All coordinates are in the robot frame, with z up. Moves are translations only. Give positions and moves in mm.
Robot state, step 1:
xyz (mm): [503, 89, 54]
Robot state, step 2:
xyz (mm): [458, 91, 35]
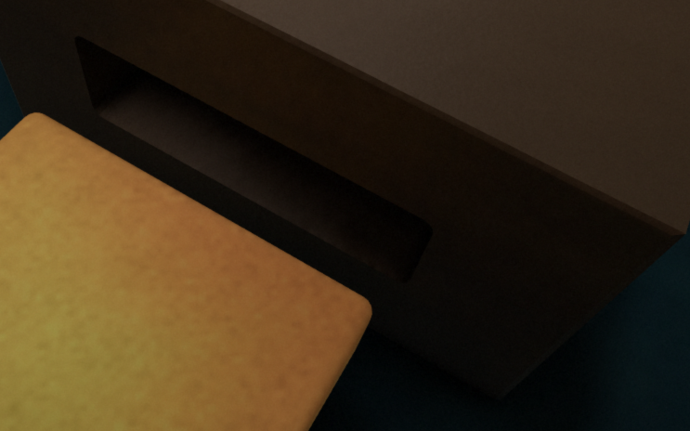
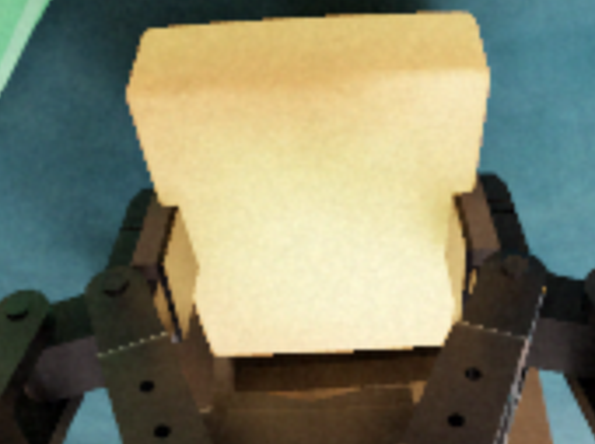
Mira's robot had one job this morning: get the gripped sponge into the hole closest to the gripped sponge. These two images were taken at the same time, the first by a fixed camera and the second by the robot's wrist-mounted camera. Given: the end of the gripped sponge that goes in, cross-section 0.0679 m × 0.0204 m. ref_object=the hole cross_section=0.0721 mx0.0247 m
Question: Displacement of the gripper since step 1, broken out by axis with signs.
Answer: [-45, 2, -19]
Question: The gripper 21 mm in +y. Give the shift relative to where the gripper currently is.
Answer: [0, 21, 0]
